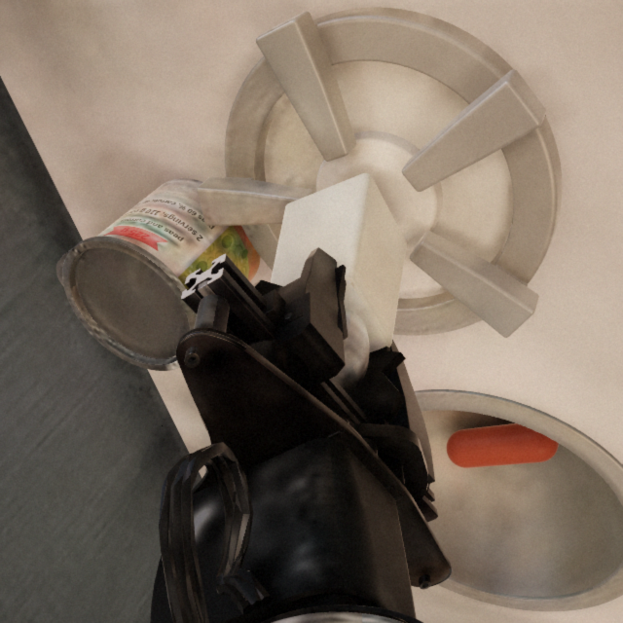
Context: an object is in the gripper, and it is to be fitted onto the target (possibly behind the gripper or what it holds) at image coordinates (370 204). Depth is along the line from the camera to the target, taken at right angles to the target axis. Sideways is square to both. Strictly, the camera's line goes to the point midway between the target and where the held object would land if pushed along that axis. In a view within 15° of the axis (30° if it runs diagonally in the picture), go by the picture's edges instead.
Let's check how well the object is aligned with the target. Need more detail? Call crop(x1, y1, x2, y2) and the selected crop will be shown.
crop(210, 90, 450, 330)
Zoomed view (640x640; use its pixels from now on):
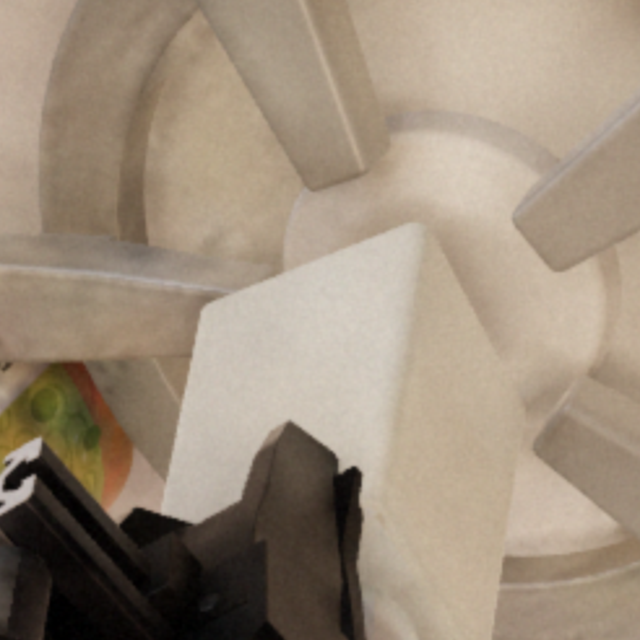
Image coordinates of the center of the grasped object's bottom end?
(364, 362)
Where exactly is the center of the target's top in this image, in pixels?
(429, 305)
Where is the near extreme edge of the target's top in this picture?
(496, 215)
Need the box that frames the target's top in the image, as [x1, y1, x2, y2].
[313, 189, 550, 414]
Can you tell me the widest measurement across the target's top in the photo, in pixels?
253 px
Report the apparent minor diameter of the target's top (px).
210 px
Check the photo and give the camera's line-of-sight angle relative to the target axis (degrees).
34°
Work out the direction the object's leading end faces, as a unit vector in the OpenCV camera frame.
[0.14, -0.65, 0.75]
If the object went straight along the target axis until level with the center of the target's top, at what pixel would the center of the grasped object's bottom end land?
(412, 298)
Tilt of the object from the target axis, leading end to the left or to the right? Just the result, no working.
Left
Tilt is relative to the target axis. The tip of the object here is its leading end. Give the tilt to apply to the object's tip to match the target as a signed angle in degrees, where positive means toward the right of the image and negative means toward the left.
+15°
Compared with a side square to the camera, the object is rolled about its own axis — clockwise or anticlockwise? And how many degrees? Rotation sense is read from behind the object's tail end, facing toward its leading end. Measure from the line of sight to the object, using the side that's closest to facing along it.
Anticlockwise, 35°
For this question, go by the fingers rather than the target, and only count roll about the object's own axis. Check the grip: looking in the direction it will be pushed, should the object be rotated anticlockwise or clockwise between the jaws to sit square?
It should be rotated anticlockwise between the jaws.
